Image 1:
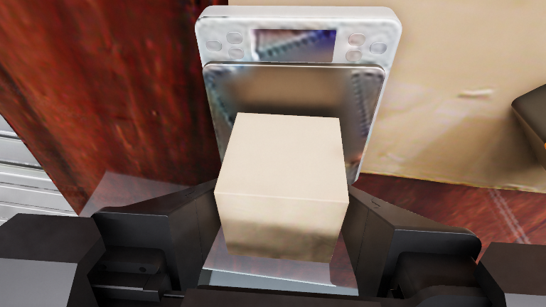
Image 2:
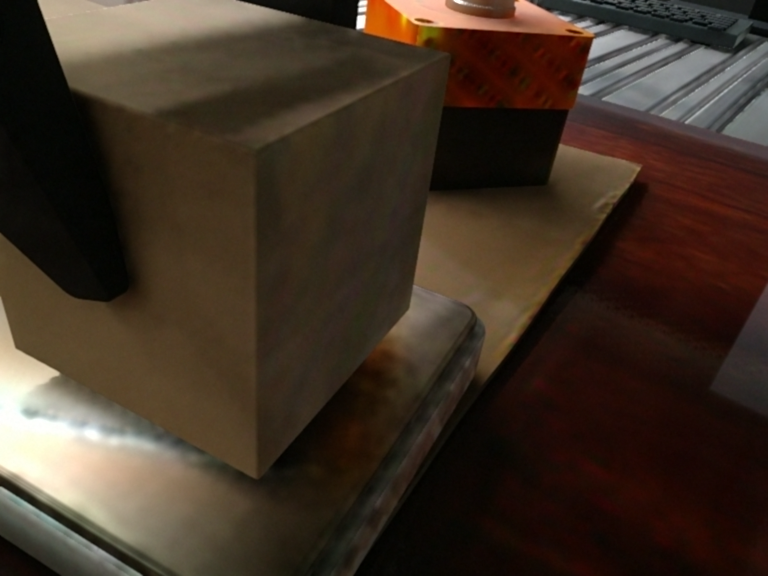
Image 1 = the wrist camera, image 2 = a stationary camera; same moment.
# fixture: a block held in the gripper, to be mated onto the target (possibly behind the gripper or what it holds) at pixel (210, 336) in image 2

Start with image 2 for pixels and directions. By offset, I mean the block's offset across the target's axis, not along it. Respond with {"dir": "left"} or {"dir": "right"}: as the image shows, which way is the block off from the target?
{"dir": "right"}
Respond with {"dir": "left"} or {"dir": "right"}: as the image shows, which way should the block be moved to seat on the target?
{"dir": "left"}
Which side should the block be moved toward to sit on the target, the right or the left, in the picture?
left
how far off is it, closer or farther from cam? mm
closer, 6.1 mm
